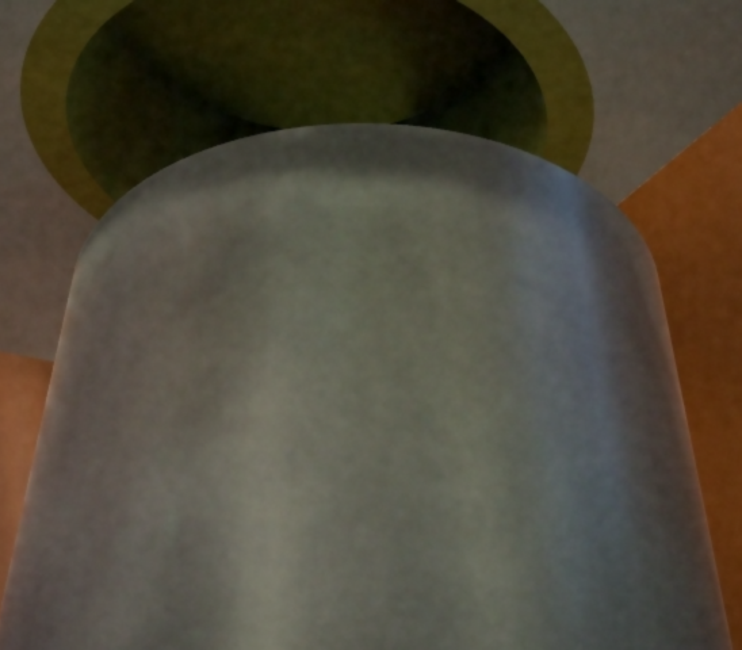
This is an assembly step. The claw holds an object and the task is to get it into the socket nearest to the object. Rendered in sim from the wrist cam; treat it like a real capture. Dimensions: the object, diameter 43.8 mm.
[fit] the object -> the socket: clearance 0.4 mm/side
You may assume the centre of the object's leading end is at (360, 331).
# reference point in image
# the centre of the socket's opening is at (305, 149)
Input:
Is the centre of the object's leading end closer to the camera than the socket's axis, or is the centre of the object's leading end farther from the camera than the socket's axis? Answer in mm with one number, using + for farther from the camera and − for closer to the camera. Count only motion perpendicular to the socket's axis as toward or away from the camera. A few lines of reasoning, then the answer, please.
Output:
Leading end at (360, 331), socket at (305, 149)
Gap along the axis ≈ 22.4 mm
Pushed straight in, it lands at (366, 105)
Its miss has a component of 46.8 px closer to the camera
Scale that way ≈ 7.06 px/mm
Offset = 46.8 / 7.06 = 6.6 mm
Answer: -6.6
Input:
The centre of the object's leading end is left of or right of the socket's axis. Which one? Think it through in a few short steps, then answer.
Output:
Leading end at (360, 331), socket at (305, 149)
Gap along the axis ≈ 22.4 mm
Pushed straight in, it lands at (366, 105)
Its miss has a component of 58.9 px right
Scale that way ≈ 10.93 px/mm
Offset = 58.9 / 10.93 = 5.4 mm
Answer: Right
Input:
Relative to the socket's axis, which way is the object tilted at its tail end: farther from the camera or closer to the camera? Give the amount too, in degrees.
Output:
7° closer
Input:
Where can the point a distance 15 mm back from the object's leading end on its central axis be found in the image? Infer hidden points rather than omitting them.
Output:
(358, 513)
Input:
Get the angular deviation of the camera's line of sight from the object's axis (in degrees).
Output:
56
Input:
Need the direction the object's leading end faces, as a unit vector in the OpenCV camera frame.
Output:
[0.04, -0.83, 0.56]
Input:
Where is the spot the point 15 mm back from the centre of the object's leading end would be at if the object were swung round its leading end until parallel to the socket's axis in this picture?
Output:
(355, 522)
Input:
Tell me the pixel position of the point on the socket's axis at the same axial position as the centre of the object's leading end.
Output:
(291, 364)
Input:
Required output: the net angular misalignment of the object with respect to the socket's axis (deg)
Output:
7
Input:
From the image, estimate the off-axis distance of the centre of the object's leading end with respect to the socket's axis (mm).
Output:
8.5
